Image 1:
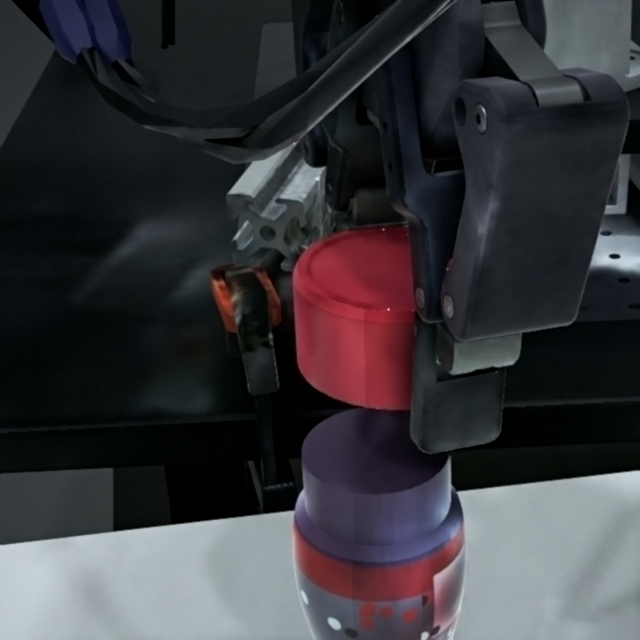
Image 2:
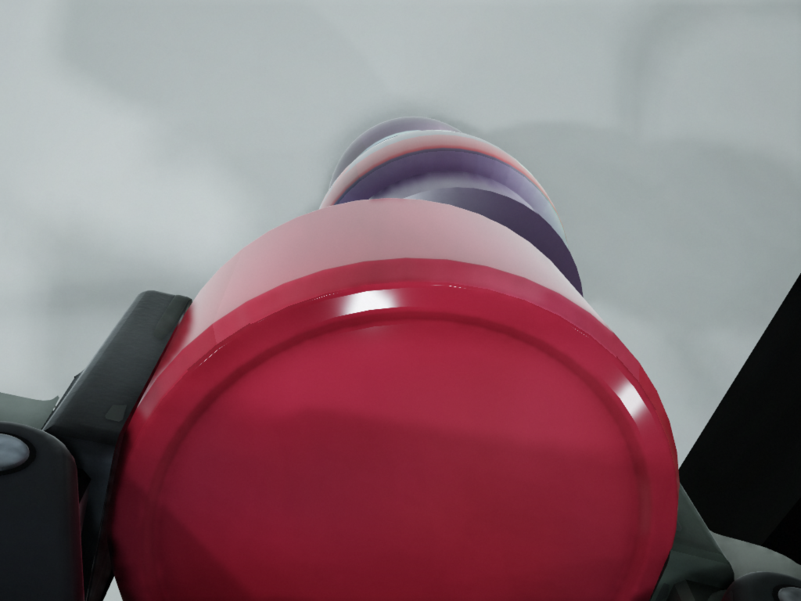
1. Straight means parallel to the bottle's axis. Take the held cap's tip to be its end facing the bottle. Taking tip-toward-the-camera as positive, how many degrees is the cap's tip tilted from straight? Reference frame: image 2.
3 degrees

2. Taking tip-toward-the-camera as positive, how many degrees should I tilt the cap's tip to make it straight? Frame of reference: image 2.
-3 degrees

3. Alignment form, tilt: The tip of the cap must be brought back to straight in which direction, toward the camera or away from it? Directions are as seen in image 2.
The tip must be brought back 3° away from the camera.

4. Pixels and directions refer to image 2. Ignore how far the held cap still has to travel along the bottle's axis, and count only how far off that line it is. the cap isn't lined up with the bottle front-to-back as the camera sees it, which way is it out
forward, toward the camera

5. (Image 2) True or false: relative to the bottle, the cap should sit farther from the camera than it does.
True

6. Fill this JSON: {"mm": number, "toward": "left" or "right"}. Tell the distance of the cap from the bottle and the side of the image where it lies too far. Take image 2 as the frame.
{"mm": 11, "toward": "left"}

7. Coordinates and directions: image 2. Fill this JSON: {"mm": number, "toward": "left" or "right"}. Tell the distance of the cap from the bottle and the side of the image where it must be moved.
{"mm": 11, "toward": "right"}

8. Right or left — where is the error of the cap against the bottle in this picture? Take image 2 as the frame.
Left
